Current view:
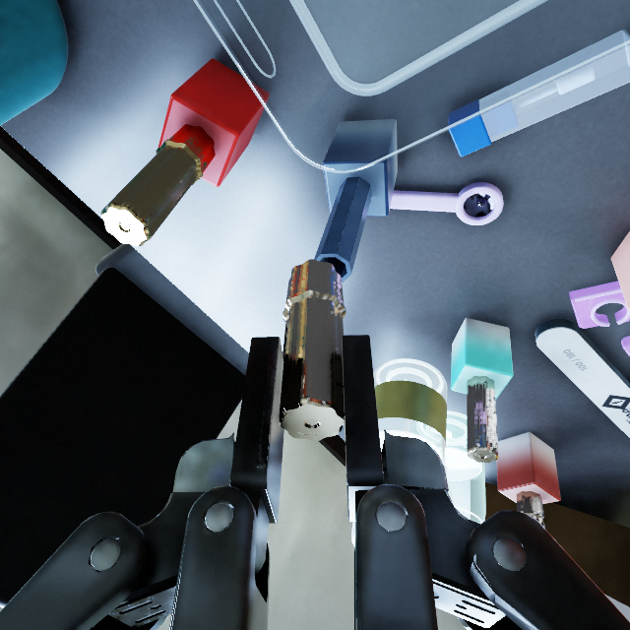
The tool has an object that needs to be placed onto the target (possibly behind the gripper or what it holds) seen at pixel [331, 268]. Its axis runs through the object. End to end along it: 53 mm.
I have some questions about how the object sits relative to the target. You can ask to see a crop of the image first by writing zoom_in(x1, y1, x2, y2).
zoom_in(190, 220, 380, 410)
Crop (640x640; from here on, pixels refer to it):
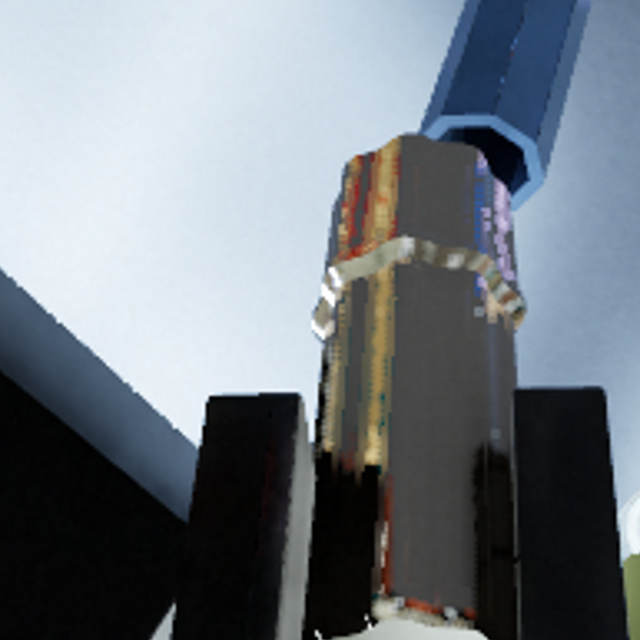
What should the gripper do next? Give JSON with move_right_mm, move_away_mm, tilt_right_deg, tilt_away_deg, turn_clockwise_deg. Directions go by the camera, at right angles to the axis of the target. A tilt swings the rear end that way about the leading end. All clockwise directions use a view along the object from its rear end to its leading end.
{"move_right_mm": 4.1, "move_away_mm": 1.6, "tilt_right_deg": -11, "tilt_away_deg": 7, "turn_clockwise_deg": 0}
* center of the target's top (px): (478,165)
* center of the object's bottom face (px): (420,205)
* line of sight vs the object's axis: 38°
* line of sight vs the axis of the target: 42°
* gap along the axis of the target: 10 mm
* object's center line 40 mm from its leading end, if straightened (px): (304,546)
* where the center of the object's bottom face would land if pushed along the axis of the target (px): (442,140)
